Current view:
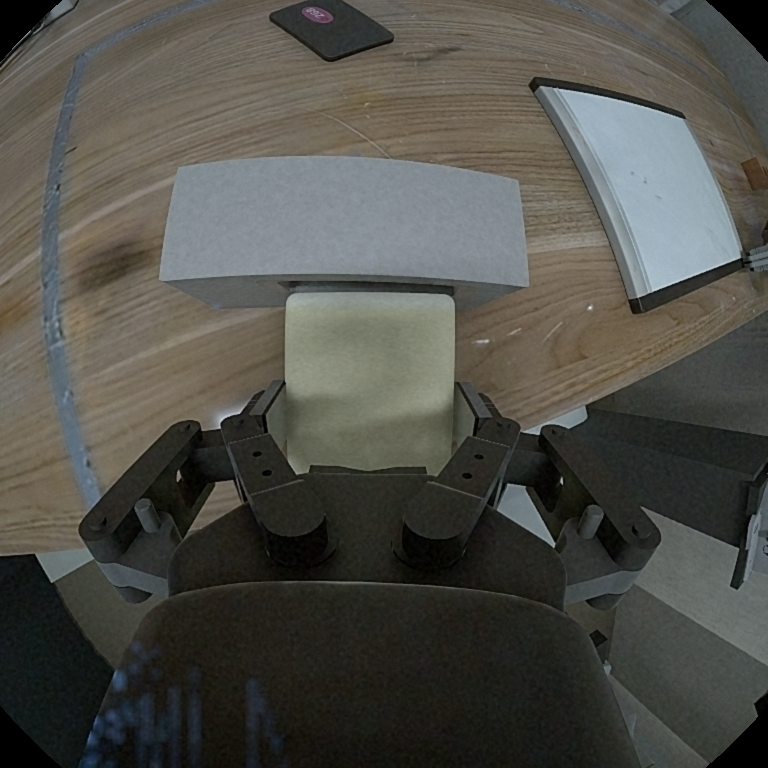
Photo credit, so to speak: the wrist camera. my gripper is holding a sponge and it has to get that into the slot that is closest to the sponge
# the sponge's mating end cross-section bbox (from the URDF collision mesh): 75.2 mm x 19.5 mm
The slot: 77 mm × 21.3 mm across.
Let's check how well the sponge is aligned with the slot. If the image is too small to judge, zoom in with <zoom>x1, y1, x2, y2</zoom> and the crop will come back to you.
<zoom>190, 200, 480, 490</zoom>
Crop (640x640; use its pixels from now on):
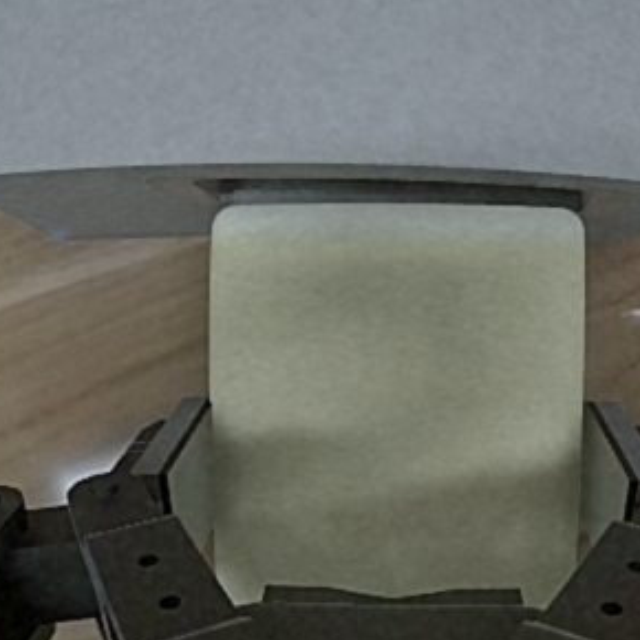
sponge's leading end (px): [405, 207]
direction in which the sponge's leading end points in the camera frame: [0.01, -1.00, -0.06]
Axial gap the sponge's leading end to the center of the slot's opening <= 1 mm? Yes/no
yes
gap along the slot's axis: 1.0 mm
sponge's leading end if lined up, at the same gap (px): [401, 198]
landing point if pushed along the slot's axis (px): [405, 203]
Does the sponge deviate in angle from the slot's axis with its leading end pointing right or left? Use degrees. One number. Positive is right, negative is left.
1
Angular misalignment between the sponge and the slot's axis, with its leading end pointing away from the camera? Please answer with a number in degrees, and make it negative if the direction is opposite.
-1
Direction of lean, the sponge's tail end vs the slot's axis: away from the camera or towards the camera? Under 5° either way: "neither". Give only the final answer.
neither
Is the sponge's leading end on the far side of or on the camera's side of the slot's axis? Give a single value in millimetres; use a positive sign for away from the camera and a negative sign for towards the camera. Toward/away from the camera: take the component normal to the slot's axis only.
7.8
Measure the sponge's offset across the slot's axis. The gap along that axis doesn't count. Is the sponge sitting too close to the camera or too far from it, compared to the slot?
Too far
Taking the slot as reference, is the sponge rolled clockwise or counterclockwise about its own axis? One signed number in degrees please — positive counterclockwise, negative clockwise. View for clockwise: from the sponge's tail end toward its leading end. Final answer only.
7
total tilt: 1°
